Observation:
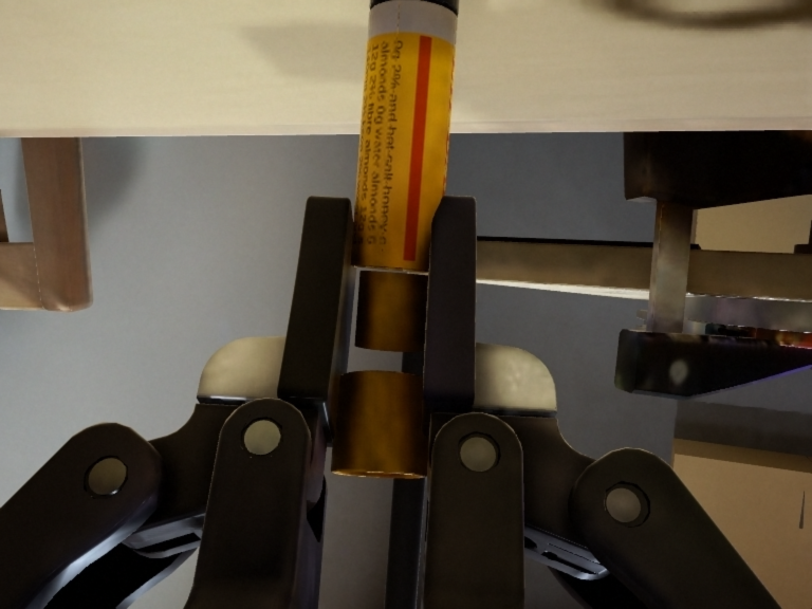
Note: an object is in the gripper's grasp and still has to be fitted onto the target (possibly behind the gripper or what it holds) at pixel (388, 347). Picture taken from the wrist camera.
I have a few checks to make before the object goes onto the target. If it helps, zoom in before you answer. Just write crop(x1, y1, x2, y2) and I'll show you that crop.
crop(290, 310, 480, 500)
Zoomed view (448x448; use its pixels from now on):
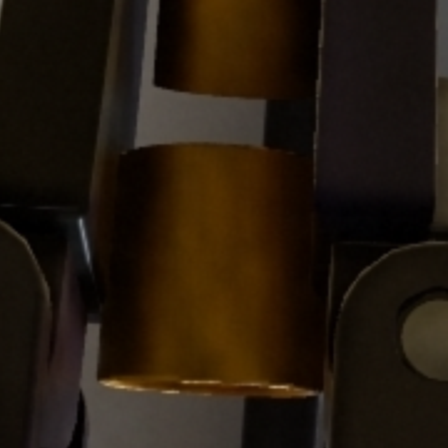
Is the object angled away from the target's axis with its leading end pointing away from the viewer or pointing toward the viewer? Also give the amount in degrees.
away, 19°
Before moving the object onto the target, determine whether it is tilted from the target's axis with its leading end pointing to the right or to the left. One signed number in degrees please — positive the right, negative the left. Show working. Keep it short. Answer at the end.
Leading end at (222, 163)
10 mm back along its center line: (214, 309)
If it were straight, that would be at (212, 305)
The difference has a component of 2.8 px to the right
At about 14.52 px/mm, that's 2.8 / 14.52 = 0.2 mm
Its rear end leans asin(0.2 / 10) = 1° that way, so its leading end points to the left
Answer: -1
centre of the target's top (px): (233, 89)
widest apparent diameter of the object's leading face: 220 px
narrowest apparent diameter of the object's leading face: 41 px
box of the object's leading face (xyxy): [113, 140, 332, 183]
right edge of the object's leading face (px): (332, 169)
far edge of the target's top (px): (233, 82)
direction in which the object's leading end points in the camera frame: [0.04, -0.96, 0.29]
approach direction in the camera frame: [0.07, -1.00, -0.03]
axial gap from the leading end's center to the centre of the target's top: 4.9 mm
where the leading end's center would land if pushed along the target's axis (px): (228, 94)
